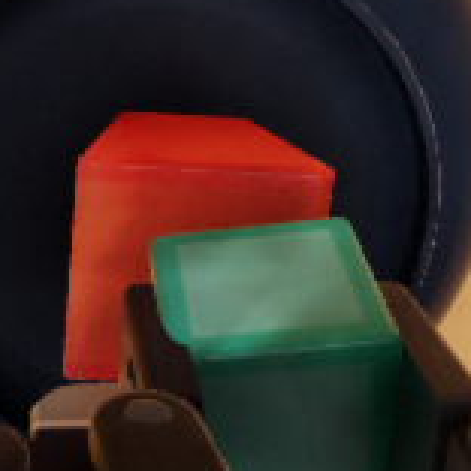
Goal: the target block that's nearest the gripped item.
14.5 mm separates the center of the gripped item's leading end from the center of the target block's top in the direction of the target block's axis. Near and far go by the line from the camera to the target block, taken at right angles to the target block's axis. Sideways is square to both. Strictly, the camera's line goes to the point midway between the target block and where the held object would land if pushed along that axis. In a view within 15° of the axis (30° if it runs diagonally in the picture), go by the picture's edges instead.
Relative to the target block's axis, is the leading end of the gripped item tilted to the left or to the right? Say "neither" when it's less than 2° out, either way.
right

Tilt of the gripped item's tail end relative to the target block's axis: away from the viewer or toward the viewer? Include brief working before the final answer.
Leading end at [251, 303]
20 mm back along its center line: [273, 388]
If it were straight, that would be at [279, 365]
The difference has a component of 20.2 px away from the viewer
At about 6.64 px/mm, that's 20.2 / 6.64 = 3.0 mm
Its tail end leans asin(3.0 / 20) = 9° that way, so its leading end points toward the viewer
=> away

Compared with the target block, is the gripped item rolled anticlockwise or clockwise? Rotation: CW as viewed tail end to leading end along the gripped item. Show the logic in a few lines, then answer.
Across its leading end, its midline runs from [154, 313] to [347, 293]
Matched to the target block, that would run from [154, 299] to [345, 307]
So it's rolled about 10° anticlockwise
=> anticlockwise

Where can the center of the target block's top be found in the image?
[197, 279]

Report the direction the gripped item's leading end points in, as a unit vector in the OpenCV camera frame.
[-0.05, -0.52, 0.85]

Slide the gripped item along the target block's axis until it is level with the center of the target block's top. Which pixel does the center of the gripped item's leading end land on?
[234, 266]

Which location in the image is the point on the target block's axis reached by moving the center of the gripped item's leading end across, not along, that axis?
[211, 317]
